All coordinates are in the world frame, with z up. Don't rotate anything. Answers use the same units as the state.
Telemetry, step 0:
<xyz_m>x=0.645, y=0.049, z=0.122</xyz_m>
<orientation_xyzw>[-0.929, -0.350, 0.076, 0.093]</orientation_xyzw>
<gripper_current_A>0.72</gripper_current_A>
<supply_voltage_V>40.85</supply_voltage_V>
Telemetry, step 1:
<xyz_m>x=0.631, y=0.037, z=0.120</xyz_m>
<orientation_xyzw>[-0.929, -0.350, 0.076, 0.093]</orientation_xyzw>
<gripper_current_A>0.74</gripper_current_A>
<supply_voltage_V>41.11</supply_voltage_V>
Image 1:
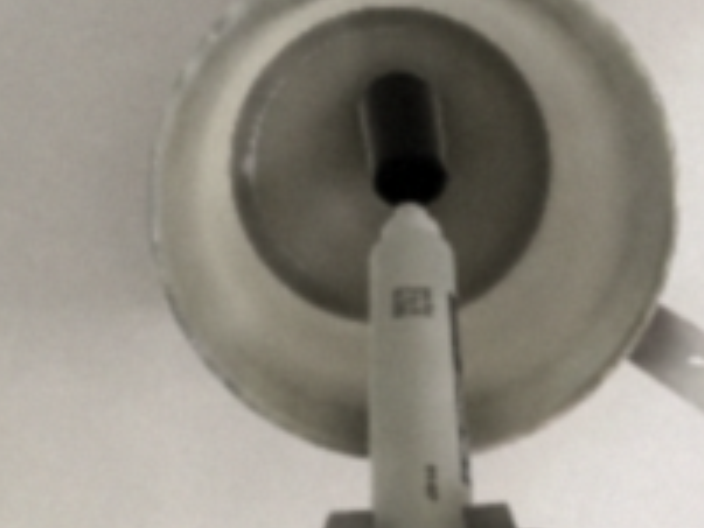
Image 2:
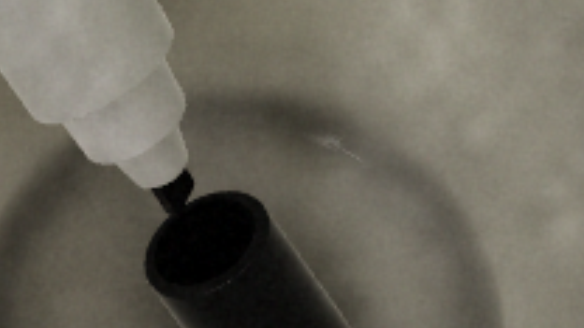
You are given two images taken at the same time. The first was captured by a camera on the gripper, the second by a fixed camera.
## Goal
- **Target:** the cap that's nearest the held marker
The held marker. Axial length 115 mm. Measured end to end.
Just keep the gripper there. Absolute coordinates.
x=0.631, y=0.037, z=0.120
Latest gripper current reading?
0.74 A
